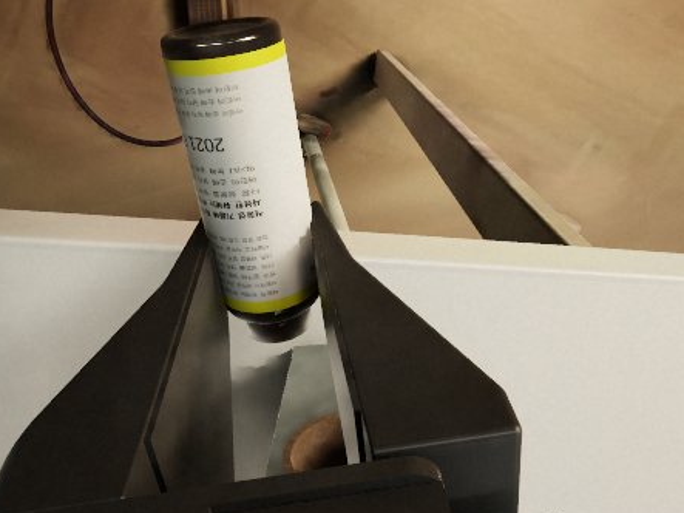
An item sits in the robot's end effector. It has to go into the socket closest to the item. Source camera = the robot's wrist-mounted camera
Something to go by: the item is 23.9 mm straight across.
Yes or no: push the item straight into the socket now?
No. Swing the item's tail end 3° away from the viewer, pivoting on its leading end. Shift the item 10.0 mm to the right and 8.1 mm toward the viewer. Then guide it straight in.
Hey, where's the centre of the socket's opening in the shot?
[339, 449]
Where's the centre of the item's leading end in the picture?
[279, 323]
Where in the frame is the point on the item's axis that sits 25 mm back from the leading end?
[261, 232]
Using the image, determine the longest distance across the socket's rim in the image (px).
97
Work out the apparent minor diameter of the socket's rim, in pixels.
68
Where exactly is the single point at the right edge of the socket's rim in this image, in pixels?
[386, 441]
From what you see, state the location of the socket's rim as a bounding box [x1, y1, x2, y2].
[291, 417, 387, 486]
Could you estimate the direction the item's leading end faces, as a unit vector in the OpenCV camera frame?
[0.11, 0.88, 0.45]
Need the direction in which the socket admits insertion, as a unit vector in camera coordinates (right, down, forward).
[0.09, 0.91, 0.40]
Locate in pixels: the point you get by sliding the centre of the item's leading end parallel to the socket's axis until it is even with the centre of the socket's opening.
[298, 435]
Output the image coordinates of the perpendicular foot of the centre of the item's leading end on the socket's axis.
[323, 334]
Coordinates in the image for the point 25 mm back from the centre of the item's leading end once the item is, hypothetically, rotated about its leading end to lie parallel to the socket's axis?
[264, 229]
